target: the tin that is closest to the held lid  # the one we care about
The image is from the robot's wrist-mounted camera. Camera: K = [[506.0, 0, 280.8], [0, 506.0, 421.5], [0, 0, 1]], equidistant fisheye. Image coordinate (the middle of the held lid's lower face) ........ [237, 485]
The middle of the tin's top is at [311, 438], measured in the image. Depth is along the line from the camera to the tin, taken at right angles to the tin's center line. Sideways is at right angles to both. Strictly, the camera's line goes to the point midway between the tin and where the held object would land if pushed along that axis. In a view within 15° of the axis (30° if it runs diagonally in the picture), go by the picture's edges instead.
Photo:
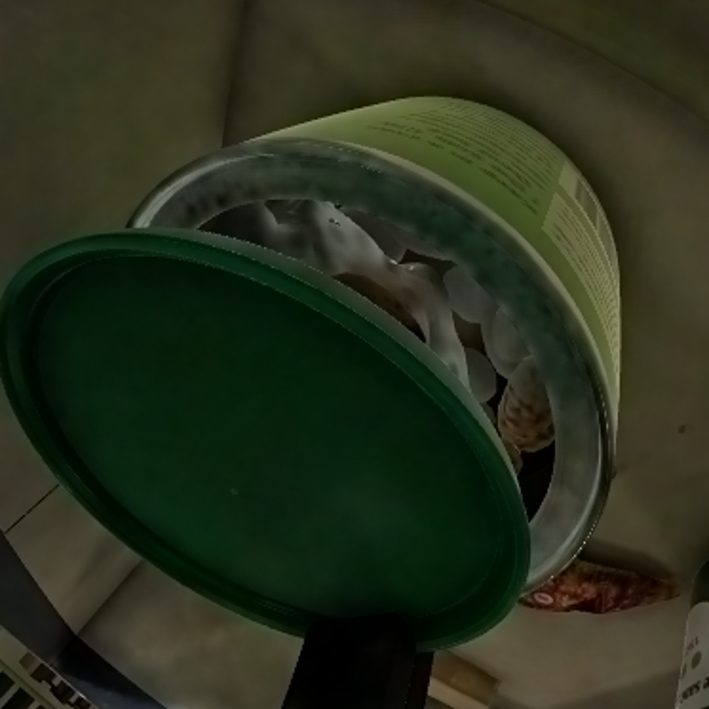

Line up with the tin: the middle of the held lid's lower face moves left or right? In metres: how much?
0.0040 m right
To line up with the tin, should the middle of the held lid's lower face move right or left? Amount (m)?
0.0040 m right
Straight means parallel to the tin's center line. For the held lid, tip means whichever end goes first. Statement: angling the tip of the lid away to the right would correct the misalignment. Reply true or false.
true
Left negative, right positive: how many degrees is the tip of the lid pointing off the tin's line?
-8°
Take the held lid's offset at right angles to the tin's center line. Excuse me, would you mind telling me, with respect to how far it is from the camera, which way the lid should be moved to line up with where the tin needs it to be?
Nearer the camera
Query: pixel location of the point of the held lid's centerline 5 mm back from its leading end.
[222, 511]
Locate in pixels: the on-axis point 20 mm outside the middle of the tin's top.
[234, 533]
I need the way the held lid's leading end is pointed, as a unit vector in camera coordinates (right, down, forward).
[0.42, -0.68, 0.60]
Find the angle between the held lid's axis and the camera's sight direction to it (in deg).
62
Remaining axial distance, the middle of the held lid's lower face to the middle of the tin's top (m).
0.0100 m
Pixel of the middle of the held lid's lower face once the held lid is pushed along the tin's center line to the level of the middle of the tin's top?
[273, 445]
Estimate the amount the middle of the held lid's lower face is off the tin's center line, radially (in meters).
0.0089
